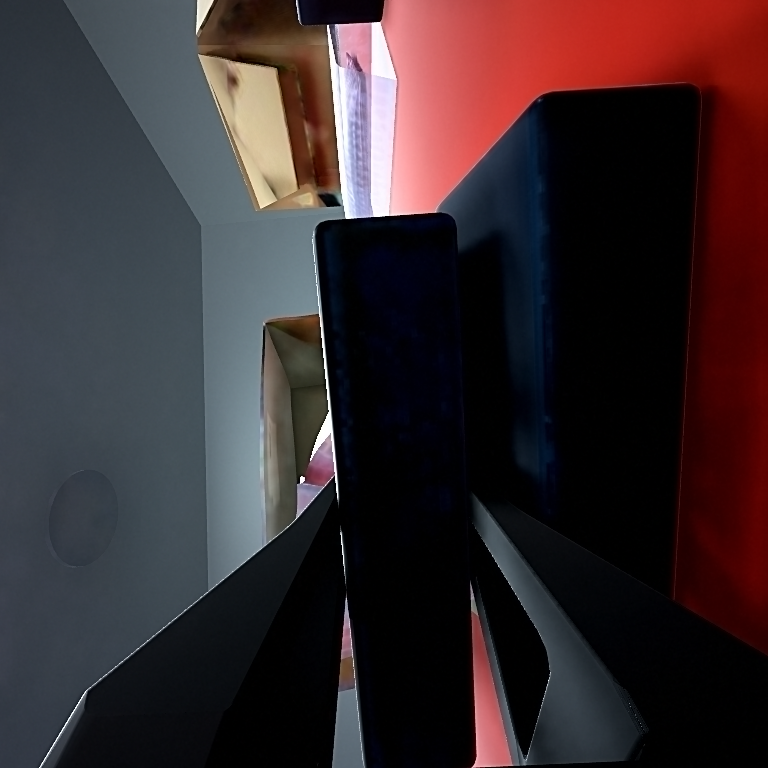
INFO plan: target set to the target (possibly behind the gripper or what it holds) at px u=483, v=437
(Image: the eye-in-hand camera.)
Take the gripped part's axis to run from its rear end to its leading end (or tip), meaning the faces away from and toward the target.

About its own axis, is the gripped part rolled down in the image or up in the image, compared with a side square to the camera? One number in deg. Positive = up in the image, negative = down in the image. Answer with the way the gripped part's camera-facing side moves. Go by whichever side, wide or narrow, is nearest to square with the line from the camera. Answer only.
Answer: -23

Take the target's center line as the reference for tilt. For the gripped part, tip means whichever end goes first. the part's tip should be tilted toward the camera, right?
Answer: no

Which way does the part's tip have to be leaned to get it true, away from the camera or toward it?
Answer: Away

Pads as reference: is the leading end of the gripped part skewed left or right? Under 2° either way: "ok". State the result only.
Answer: right

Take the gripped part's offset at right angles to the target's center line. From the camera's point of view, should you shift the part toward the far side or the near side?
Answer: The near side

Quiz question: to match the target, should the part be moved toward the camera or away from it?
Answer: Toward it
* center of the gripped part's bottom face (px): (445, 472)
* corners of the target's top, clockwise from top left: (533, 93), (553, 755), (463, 570), (432, 208)
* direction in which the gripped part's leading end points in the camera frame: [1.00, -0.07, 0.01]
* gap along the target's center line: 9.9 mm
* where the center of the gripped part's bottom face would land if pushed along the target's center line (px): (472, 467)
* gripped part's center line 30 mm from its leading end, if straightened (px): (361, 486)
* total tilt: 7°
